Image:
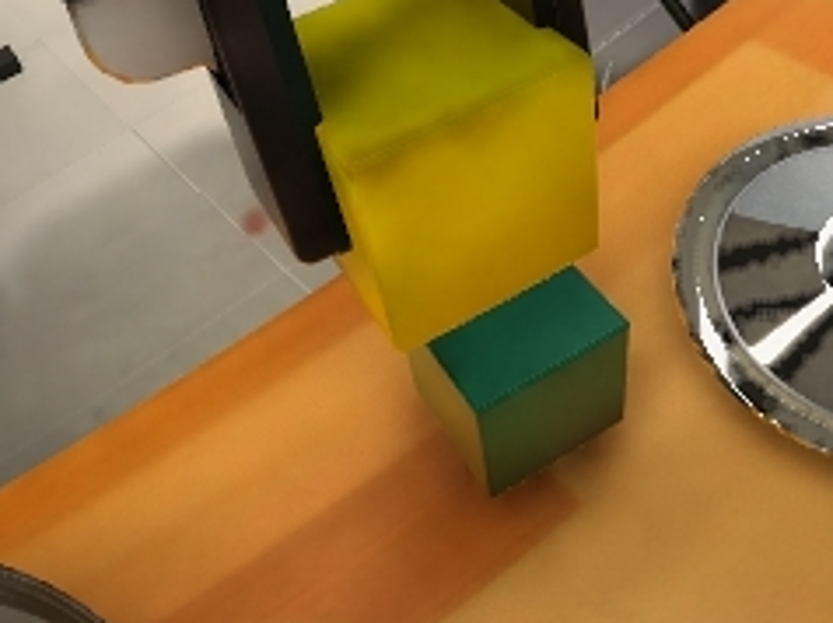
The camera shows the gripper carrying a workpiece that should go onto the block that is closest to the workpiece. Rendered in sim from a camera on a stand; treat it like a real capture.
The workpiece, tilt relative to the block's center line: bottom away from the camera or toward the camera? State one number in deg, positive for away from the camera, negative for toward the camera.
-1

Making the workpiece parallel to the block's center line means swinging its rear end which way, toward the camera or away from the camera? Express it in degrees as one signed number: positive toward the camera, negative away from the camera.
1

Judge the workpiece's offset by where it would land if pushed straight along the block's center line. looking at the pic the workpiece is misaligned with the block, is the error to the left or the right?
to the left

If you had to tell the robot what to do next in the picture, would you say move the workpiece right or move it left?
I'd say move it right.

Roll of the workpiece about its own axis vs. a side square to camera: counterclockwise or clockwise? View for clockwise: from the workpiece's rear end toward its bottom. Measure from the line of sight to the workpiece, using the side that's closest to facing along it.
counterclockwise

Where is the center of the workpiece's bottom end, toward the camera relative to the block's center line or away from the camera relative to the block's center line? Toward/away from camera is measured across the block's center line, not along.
toward

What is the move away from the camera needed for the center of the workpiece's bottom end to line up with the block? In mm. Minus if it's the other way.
11.2
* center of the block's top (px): (507, 307)
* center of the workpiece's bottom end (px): (442, 230)
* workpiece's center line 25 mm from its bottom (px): (411, 73)
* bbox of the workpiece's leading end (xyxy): [298, 128, 602, 359]
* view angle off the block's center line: 39°
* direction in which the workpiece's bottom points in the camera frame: [0.19, 0.80, 0.57]
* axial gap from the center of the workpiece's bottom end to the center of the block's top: 31.5 mm
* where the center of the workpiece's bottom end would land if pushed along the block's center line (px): (465, 369)
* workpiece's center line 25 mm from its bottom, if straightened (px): (415, 75)
